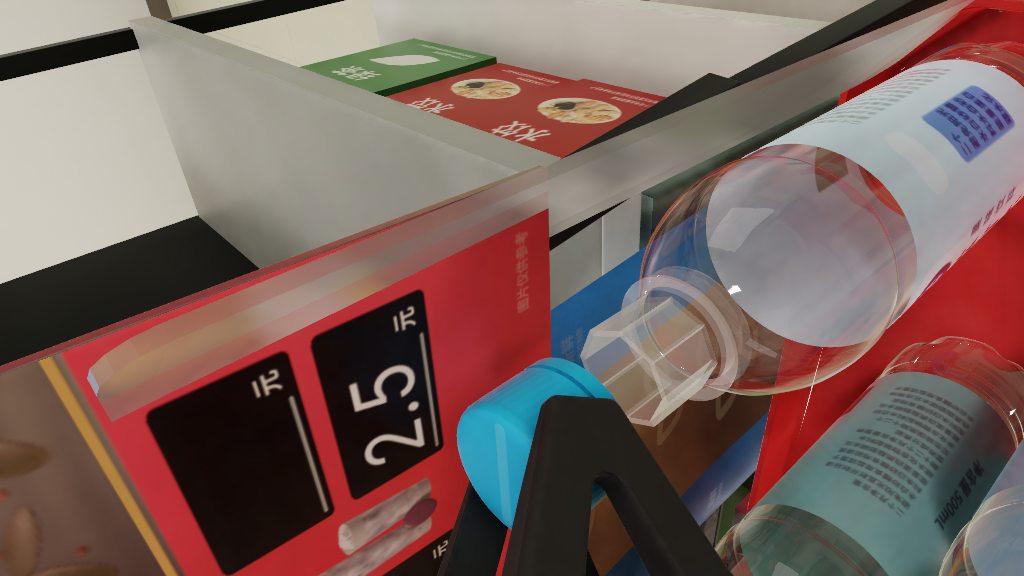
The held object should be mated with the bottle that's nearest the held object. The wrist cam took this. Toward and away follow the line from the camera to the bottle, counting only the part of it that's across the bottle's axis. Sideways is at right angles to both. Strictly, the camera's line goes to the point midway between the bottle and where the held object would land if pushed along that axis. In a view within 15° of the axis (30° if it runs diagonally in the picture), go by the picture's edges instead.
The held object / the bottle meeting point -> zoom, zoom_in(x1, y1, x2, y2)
zoom_in(440, 276, 740, 576)
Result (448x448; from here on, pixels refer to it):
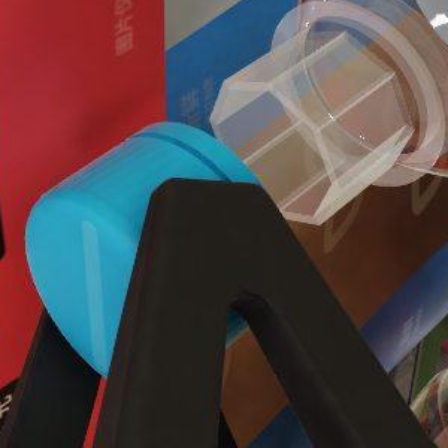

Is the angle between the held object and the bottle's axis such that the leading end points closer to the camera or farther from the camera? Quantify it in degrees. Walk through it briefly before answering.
If it were straight, the held object would be seen about 60° from end-on
It's seen about 54° from end-on
Its back end leans 60 - 54 = 6° closer to the camera, so its leading end points farther from the camera
=> farther, 6°

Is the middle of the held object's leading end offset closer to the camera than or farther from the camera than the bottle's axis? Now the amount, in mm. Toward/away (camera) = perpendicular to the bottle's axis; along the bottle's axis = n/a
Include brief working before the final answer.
Leading end at (201, 219), bottle at (271, 152)
Gap along the axis ≈ 14.5 mm
Pushed straight on, it lands at (271, 168)
Its miss has a component of 9.6 px farther from the camera
Scale that way ≈ 4.01 px/mm
Offset = 9.6 / 4.01 = 2.4 mm
=> farther, 2.4 mm
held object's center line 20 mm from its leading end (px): (97, 297)
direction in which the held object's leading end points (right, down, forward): [0.71, -0.36, 0.61]
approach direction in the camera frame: [0.75, -0.40, 0.53]
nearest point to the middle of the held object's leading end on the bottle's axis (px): (200, 203)
